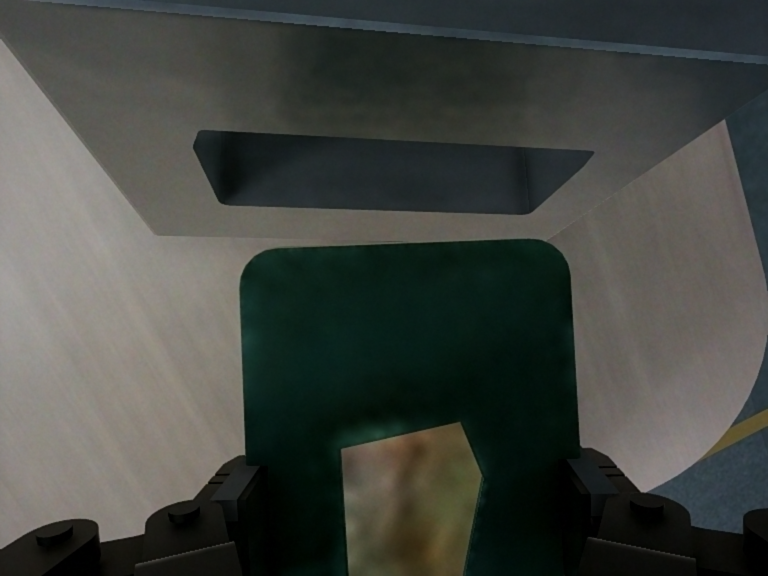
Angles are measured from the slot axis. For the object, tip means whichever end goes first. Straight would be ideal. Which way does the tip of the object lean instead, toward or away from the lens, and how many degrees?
Toward the lens, 10°
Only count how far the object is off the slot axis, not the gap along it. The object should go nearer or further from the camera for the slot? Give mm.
Nearer, 15.3 mm.
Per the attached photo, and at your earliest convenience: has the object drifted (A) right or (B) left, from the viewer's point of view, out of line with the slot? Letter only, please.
A
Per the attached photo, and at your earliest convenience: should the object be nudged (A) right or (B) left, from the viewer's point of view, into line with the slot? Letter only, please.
B
